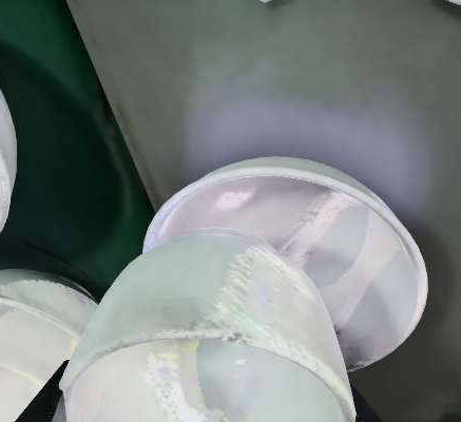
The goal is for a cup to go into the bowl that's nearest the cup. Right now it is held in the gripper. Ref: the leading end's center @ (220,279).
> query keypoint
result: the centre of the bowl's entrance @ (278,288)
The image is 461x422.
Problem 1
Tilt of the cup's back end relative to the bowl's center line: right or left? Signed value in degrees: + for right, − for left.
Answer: 8

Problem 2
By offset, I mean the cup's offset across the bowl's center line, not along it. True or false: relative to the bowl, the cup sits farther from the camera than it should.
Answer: False
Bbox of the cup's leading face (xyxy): [151, 226, 290, 325]
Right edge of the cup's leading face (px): (289,289)
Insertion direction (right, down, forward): [0.19, -0.60, 0.77]
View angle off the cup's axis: 45°
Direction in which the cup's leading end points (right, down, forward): [0.05, -0.62, 0.78]
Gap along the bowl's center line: 5.7 mm
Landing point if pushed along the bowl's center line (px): (224,266)
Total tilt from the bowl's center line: 8°
